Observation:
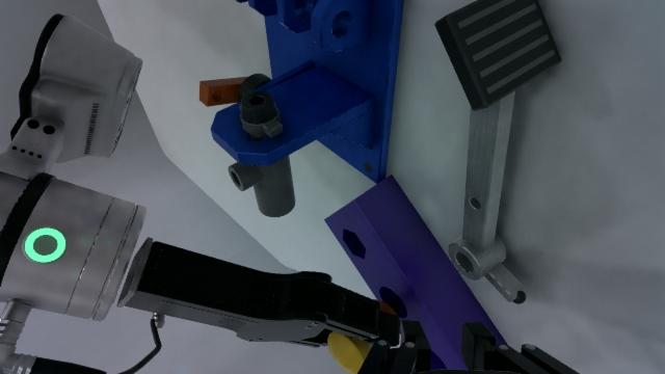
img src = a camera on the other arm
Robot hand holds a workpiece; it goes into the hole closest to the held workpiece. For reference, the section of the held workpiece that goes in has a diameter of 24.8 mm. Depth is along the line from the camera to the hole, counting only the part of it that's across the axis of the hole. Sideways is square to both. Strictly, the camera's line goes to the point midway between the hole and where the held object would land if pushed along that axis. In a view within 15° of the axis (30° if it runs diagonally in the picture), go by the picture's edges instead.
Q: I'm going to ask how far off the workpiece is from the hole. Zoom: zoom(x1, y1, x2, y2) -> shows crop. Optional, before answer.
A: zoom(310, 234, 450, 374)
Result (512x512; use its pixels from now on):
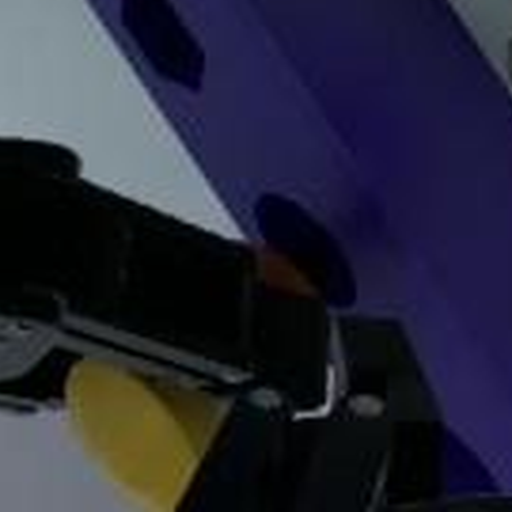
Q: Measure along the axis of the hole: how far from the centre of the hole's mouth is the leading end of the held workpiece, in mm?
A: 4 mm
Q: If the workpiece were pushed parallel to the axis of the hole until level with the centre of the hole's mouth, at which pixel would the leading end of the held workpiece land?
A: (328, 248)
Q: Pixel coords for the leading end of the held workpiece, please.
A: (314, 261)
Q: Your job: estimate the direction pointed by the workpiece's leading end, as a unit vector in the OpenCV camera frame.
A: [0.67, -0.38, 0.64]
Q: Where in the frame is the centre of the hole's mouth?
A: (304, 250)
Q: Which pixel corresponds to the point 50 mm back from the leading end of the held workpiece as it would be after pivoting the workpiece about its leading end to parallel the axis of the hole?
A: (110, 441)
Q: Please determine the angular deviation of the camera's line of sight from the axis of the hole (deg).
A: 65.5°
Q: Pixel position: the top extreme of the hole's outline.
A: (258, 196)
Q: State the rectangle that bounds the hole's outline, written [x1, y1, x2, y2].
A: [254, 192, 356, 308]
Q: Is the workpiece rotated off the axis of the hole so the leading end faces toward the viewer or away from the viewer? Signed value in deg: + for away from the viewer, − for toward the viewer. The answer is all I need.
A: 13.0
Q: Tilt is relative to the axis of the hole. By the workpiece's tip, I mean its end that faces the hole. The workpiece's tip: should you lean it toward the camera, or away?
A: toward
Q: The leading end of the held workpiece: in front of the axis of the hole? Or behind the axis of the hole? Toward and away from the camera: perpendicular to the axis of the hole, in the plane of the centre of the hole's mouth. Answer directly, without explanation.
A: in front
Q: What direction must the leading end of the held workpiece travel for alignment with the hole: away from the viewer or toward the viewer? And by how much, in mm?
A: away, 9 mm
